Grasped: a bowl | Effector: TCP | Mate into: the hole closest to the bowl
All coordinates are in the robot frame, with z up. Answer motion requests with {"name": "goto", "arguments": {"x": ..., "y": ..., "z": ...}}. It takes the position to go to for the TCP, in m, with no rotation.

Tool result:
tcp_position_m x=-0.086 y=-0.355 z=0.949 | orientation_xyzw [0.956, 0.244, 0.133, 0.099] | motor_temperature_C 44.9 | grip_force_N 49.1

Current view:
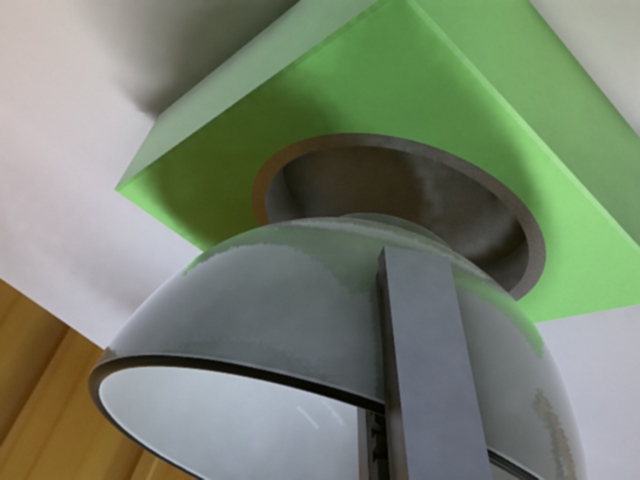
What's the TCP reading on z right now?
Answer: 0.949
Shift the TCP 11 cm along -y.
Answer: {"name": "goto", "arguments": {"x": -0.086, "y": -0.465, "z": 0.949}}
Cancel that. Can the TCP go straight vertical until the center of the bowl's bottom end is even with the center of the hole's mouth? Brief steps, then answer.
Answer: Now at x=-0.086 y=-0.355 z=0.949
Move by x=0.000 y=0.000 z=-0.006
x: -0.086 + 0.000 = -0.086
y: -0.355 + 0.000 = -0.355
z: 0.949 - 0.006 = 0.943
Final answer: {"name": "goto", "arguments": {"x": -0.086, "y": -0.355, "z": 0.943}}
